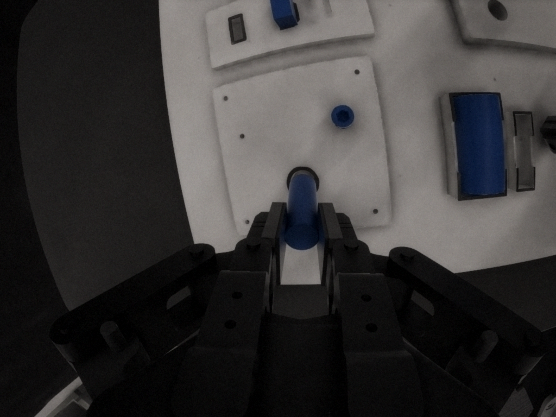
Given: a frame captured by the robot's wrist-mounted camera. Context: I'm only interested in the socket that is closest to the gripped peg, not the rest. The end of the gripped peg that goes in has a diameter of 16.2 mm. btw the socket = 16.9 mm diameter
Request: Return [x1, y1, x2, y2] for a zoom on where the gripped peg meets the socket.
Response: [240, 130, 350, 240]
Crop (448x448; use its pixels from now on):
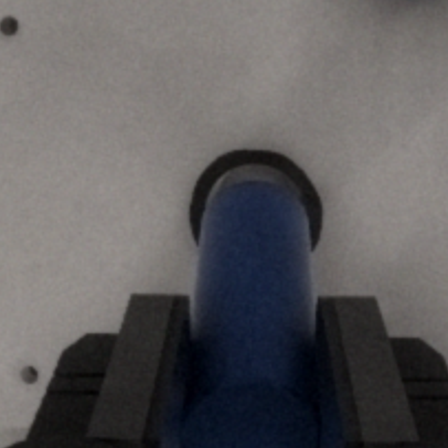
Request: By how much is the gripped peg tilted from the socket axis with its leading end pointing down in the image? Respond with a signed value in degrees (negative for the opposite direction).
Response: -17
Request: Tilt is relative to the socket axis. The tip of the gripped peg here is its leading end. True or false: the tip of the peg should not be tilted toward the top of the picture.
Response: True
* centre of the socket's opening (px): (255, 216)
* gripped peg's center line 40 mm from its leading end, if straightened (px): (192, 287)
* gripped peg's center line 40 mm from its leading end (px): (251, 384)
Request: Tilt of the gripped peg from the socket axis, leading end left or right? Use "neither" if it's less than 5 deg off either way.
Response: left
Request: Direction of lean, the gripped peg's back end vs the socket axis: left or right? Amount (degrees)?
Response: right, 10 deg
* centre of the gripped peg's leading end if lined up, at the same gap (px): (240, 230)
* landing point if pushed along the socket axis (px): (268, 214)
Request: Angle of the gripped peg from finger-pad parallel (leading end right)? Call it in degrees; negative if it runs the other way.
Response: 0
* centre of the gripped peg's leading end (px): (255, 227)
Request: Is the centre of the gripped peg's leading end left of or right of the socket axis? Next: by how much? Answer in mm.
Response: right, 2.2 mm
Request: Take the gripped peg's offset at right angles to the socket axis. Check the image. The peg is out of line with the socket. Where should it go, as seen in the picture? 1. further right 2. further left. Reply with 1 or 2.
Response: 2
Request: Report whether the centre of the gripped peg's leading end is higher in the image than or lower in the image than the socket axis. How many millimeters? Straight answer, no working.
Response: higher, 0.5 mm
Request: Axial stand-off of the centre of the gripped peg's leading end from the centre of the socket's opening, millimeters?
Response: Unclear when looking along the axis: about 3 to 22 mm. A side view would help.
